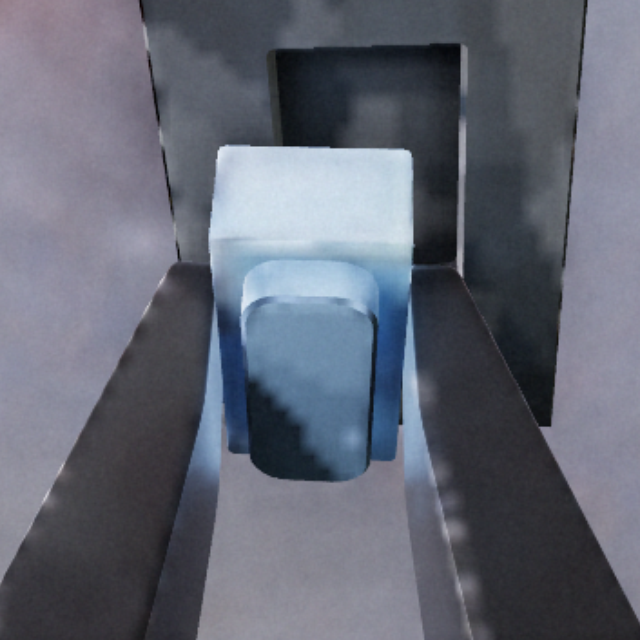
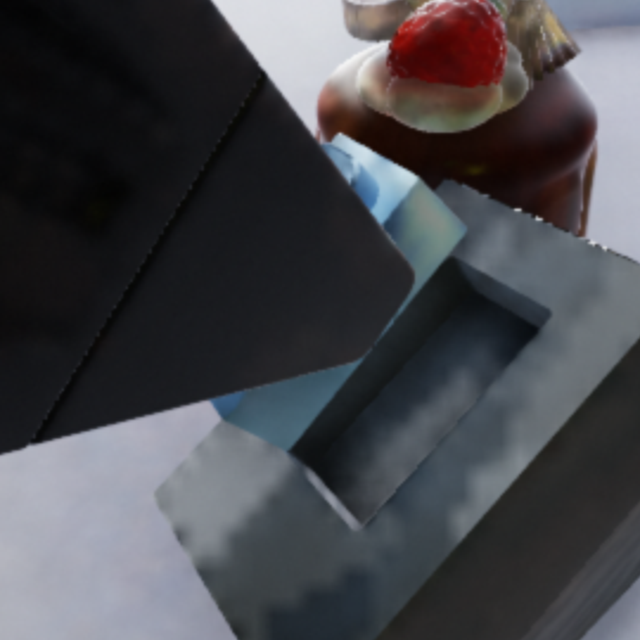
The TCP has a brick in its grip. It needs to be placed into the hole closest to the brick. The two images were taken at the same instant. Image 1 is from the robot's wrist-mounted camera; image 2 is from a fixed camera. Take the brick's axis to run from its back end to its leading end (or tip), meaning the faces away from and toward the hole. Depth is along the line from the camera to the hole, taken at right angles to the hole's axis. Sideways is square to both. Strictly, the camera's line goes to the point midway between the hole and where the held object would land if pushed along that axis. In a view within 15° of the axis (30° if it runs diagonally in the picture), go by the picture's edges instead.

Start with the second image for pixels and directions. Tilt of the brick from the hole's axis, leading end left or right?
right

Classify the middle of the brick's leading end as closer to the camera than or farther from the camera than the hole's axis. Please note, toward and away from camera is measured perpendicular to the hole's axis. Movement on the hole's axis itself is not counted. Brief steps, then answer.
The second image: leading end at (340, 308), hole at (407, 381)
The first image: leading end at (314, 268), hole at (370, 191)
Let g be the gap along the axis, d the offset away from the second image's camera, and s the offset to the right in the second image
s ≈ -0.1 mm
In the second image it looks 11.5 mm out along the axis: 0.63 g + 0.78 d = 11.5
In the first image it looks -5.1 mm across the axis (right is positive): -0.99 d + 0.1 s = -5.1
Solving: g = 11.9 mm, d = 5.1 mm
Final answer: farther

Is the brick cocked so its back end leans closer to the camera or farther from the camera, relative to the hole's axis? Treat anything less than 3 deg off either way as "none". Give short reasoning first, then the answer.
If it were straight, the brick would be seen about 47° from end-on
It's seen about 47° from end-on
Its back end leans 47 - 47 = 0°
Final answer: none

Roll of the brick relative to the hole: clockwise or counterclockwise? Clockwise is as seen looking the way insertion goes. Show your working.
Across its leading end, its midline runs from (256, 412) to (425, 202)
Matched to the hole, that would run from (259, 416) to (421, 199)
So it's rolled about 3° clockwise
Final answer: clockwise

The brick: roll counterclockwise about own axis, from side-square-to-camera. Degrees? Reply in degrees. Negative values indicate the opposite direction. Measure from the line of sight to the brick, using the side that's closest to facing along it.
-4
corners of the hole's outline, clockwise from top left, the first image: (265, 49), (468, 43), (461, 315), (288, 315)
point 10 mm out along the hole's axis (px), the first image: (370, 258)
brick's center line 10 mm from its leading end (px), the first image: (310, 359)
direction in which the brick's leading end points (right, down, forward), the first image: [0.09, -0.69, 0.72]
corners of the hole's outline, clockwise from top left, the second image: (450, 254), (555, 312), (356, 534), (276, 443)
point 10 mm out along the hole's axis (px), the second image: (370, 340)
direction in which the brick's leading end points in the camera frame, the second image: [0.60, 0.43, 0.68]
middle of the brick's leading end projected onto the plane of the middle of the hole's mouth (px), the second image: (385, 359)
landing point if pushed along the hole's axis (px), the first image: (318, 188)
